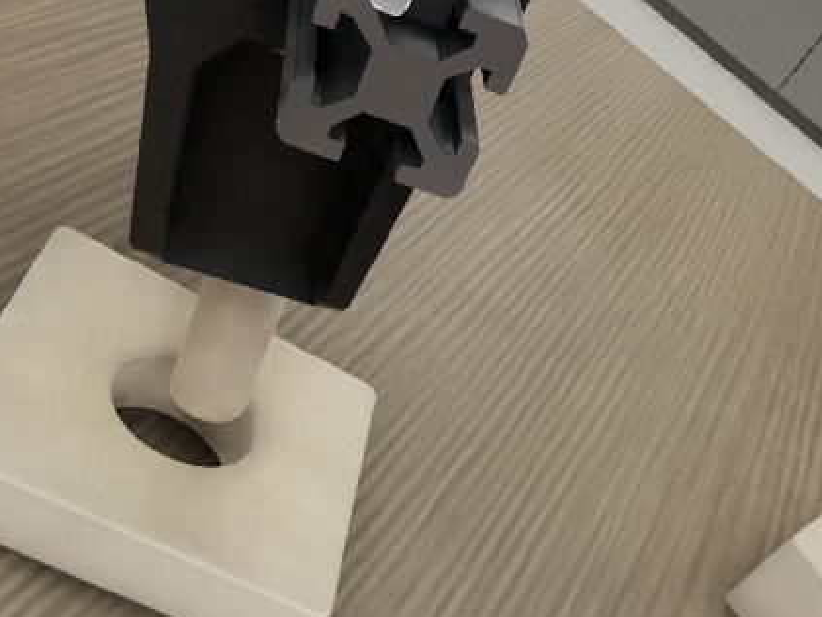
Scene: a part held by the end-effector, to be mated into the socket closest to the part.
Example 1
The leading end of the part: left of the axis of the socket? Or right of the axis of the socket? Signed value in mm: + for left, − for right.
-1.5

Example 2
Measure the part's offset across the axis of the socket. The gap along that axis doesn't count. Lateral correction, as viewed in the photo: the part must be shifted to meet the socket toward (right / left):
Left
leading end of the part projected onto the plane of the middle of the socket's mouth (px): (200, 409)
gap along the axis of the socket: 2.0 mm

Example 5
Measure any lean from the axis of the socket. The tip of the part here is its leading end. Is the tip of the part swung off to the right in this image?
Yes.

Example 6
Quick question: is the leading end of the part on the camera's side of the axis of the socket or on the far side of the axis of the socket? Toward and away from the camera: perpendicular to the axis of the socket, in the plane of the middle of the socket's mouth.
far side

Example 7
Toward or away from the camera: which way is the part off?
Away from the camera
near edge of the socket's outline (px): (161, 451)

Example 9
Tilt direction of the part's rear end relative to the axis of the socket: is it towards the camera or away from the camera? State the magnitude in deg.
towards, 1°
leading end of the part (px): (207, 398)
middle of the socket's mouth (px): (187, 406)
